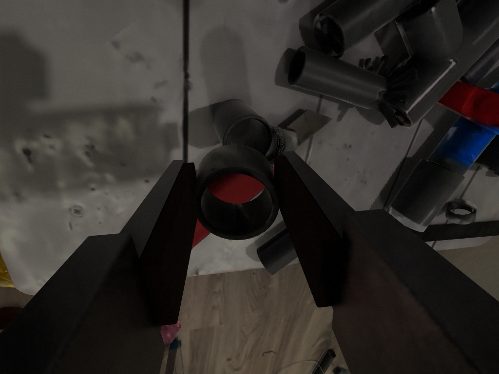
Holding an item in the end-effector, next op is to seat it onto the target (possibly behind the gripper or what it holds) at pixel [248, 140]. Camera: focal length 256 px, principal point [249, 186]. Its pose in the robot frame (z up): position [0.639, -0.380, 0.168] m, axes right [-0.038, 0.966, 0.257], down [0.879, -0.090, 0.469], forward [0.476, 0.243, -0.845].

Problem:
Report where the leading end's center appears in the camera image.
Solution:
[235, 177]

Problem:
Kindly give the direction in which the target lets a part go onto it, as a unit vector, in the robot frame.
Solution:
[0.00, 0.00, -1.00]

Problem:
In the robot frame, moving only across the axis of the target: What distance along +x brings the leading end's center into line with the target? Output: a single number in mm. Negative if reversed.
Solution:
-0.6

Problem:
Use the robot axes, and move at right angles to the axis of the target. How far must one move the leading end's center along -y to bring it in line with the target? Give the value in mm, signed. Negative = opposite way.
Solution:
-14.1

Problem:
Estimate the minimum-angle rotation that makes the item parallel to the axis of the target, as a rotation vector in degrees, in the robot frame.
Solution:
[-10, -2, 0]

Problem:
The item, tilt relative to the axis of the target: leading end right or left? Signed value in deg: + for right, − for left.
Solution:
+10

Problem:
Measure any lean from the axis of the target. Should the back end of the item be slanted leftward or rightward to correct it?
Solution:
It should be slanted rightward.

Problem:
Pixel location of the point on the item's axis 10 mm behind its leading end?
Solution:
[236, 192]

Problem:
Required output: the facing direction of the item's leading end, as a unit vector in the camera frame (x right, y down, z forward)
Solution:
[-0.08, -0.50, 0.86]

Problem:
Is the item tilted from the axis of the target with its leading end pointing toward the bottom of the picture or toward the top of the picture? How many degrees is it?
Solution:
1 degree up

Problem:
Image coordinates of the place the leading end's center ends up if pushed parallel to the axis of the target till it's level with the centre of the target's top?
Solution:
[219, 143]

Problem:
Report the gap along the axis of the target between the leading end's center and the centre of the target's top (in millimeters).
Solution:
36.7

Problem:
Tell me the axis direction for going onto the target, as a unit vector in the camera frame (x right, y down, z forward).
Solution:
[-0.26, -0.47, 0.85]

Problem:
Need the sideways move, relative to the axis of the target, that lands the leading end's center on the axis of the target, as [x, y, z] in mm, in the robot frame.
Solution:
[-0.6, 14.1, 0.0]

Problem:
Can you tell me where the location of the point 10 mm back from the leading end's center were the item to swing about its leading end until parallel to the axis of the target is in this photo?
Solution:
[242, 190]
